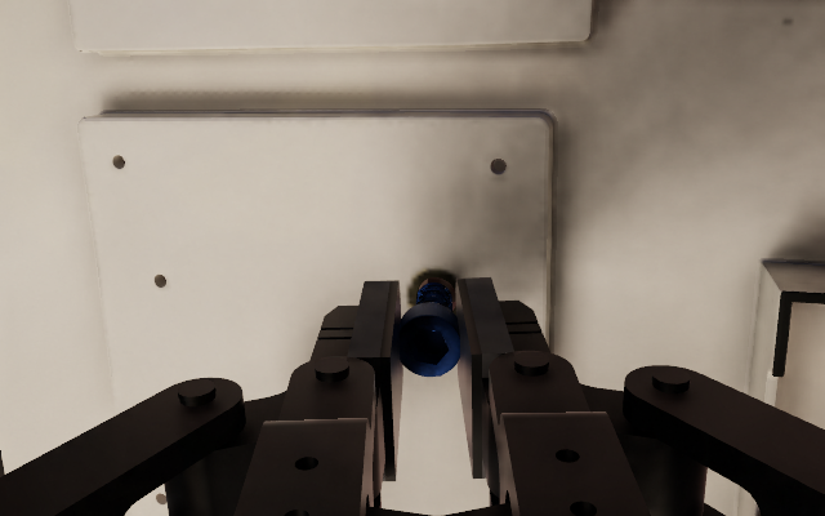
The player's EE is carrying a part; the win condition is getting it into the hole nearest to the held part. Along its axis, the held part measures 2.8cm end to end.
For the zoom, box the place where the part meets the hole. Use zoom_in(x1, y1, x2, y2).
zoom_in(360, 230, 490, 360)
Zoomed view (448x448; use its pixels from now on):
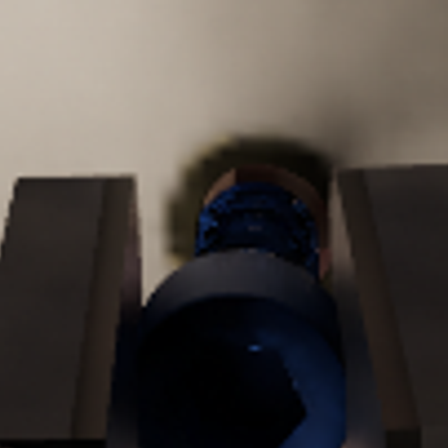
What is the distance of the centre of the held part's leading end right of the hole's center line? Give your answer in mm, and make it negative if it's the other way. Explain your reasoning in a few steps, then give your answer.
Leading end at [257, 237], hole at [265, 234]
Gap along the axis ≈ 1.0 mm
Pushed straight in, it lands at [260, 232]
Its miss has a component of 4.9 px left
Scale that way ≈ 15.14 px/mm
Offset = 4.9 / 15.14 = 0.3 mm
Answer: -0.3
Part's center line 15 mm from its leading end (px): [247, 318]
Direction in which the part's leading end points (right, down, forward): [0.06, -0.27, 0.96]
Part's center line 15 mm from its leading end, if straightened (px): [200, 317]
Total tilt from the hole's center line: 11°
